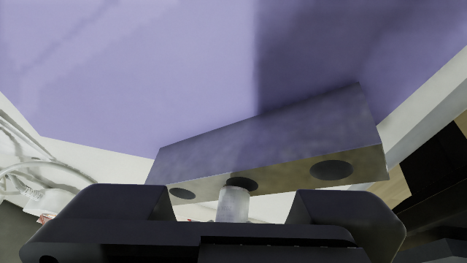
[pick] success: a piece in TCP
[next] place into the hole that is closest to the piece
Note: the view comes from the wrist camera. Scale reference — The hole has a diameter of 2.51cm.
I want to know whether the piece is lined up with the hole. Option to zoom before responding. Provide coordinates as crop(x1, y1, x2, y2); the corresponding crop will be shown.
crop(160, 150, 260, 250)
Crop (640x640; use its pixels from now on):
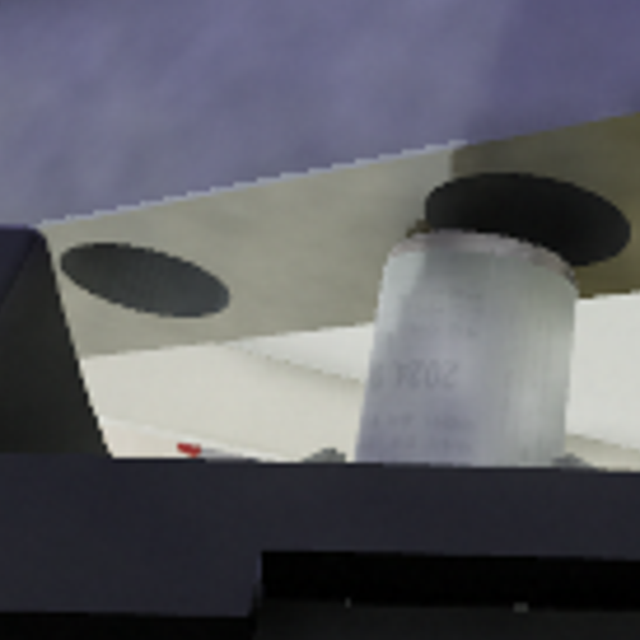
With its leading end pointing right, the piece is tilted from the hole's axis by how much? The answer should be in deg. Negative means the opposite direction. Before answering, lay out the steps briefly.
Leading end at [483, 259]
20 mm back along its center line: [462, 428]
If it were straight, that would be at [460, 423]
The difference has a component of 2.3 px right
At about 8.66 px/mm, that's 2.3 / 8.66 = 0.3 mm
Its tail end leans asin(0.3 / 20) = 1° that way, so its leading end points left
So: -1
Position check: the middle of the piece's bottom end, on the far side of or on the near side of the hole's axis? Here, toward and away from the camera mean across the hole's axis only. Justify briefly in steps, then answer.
Leading end at [483, 259], hole at [526, 223]
Gap along the axis ≈ 1.8 mm
Pushed straight in, it lands at [485, 246]
Its miss has a component of 28.6 px to the far side
Scale that way ≈ 3.52 px/mm
Offset = 28.6 / 3.52 = 8.1 mm
So: Far side
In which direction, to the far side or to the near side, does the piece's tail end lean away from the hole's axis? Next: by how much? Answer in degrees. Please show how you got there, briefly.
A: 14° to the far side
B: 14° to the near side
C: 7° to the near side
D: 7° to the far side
If it were straight, the piece would be seen about 66° from end-on
It's seen about 73° from end-on
Its tail end leans 73 - 66 = 7° to the far side, so its leading end points to the near side
So: D
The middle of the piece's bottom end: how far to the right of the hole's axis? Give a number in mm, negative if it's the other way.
-4.6
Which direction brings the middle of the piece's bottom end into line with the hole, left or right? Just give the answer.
Right
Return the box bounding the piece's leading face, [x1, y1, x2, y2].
[391, 226, 577, 289]
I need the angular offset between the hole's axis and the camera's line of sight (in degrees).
65°
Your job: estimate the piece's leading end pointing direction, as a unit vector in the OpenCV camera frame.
[0.13, -0.83, 0.54]
